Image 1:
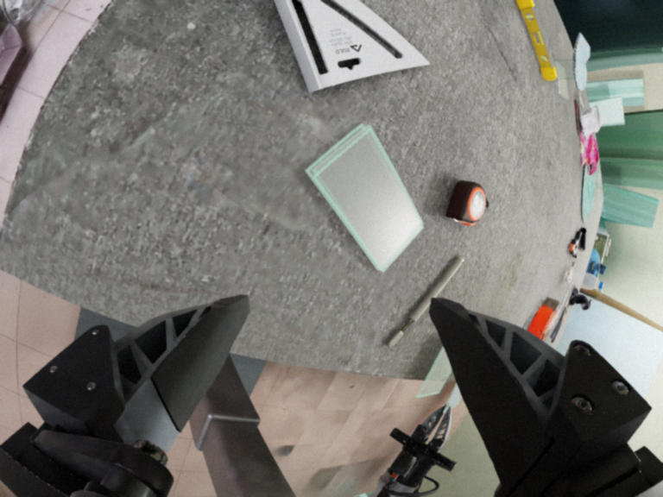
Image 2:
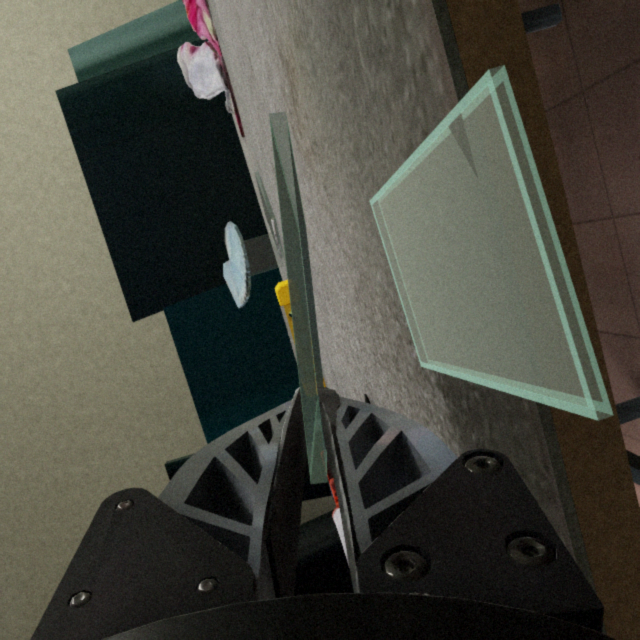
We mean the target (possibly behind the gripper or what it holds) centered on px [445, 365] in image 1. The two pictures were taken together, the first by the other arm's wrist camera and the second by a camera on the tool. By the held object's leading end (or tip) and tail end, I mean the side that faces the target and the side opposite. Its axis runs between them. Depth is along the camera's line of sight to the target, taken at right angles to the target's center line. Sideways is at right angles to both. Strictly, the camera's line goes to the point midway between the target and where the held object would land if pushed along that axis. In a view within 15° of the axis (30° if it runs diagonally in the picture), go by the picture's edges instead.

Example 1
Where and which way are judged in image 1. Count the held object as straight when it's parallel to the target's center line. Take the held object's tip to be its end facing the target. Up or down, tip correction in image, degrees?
Up 9°

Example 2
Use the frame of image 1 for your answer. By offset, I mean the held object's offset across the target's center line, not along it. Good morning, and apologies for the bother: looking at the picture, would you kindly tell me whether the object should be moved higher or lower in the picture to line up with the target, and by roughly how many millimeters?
Lower, by 6.6 mm

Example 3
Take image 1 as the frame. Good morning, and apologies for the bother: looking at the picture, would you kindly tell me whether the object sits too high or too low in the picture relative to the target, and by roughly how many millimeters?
Too high, by 6.6 mm

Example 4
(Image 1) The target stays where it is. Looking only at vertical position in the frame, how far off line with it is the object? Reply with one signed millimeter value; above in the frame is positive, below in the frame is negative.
+6.6 mm

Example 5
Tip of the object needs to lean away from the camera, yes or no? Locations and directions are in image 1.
Yes
